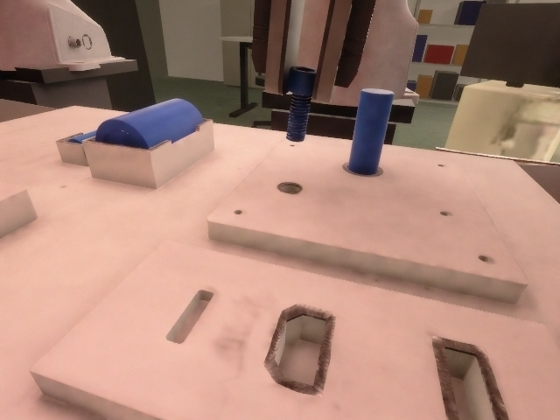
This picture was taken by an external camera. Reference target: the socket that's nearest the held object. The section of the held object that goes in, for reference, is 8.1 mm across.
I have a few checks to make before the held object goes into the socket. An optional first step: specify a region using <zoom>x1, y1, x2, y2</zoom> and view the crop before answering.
<zoom>200, 30, 390, 220</zoom>
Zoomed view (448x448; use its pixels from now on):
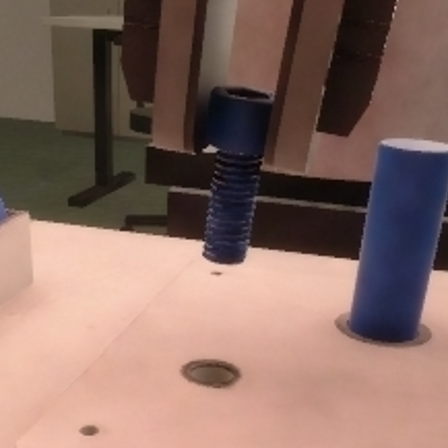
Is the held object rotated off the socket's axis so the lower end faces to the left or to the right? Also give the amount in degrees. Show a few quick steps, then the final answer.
Lower end at (223, 257)
20 mm back along its center line: (240, 144)
If it were straight, that would be at (232, 142)
The difference has a component of 8.9 px to the right
At about 5.94 px/mm, that's 8.9 / 5.94 = 1.5 mm
Its tail end leans asin(1.5 / 20) = 4° that way, so its lower end points to the left
Final answer: Left, 4°
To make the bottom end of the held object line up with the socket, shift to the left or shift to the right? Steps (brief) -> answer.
Lower end at (223, 257), socket at (212, 372)
Gap along the axis ≈ 23.8 mm
Pushed straight in, it lands at (215, 374)
Its miss has a component of 3.5 px to the right
Scale that way ≈ 5.0 px/mm
Offset = 3.5 / 5.0 = 0.7 mm
Final answer: Left
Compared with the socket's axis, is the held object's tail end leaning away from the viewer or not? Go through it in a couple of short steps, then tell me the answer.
If it were straight, the held object would be seen about 73° from end-on
It's seen about 68° from end-on
Its tail end leans 73 - 68 = 5° toward the viewer, so its lower end points away from the viewer
Final answer: No
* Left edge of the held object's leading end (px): (201, 254)
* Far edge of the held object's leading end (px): (224, 249)
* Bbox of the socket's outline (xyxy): [190, 363, 234, 382]
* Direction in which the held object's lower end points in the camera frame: [-0.11, 0.81, 0.58]
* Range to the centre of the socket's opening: 14.6 cm
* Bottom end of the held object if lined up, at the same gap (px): (220, 256)
